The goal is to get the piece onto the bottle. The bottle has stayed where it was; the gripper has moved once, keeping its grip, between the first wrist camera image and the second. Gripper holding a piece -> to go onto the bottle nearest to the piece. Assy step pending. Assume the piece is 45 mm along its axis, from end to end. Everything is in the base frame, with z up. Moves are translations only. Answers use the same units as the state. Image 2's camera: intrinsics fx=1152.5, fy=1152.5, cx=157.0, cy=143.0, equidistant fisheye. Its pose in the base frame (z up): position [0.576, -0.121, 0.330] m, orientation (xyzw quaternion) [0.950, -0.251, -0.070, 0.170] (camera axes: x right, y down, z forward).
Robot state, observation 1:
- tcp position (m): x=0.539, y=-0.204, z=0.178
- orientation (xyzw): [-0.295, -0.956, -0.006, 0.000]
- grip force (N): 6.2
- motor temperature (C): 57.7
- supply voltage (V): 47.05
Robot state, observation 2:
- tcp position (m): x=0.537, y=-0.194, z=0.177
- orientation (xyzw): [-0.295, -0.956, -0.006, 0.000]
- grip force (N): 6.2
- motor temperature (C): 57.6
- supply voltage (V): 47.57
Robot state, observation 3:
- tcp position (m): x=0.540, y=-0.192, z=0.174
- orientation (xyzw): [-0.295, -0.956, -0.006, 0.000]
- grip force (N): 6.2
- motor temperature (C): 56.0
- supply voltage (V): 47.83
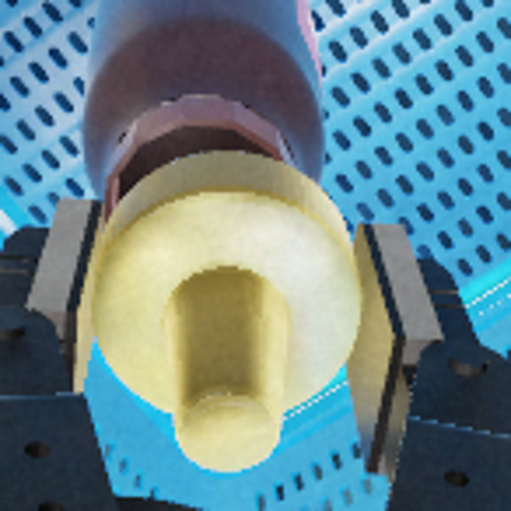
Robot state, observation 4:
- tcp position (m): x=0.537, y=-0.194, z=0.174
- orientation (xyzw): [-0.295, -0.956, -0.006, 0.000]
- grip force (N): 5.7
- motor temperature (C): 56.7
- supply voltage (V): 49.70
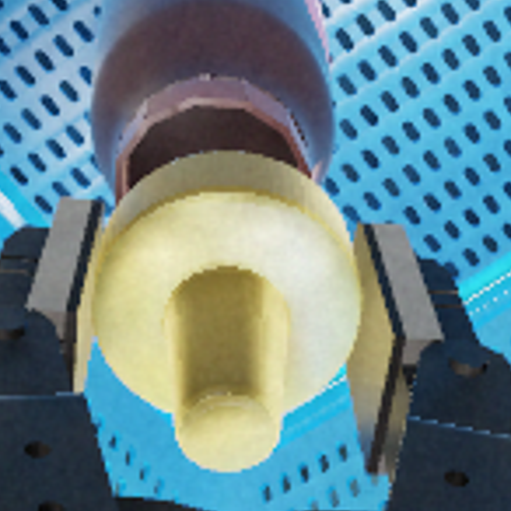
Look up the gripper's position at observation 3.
x=0.540, y=-0.192, z=0.174
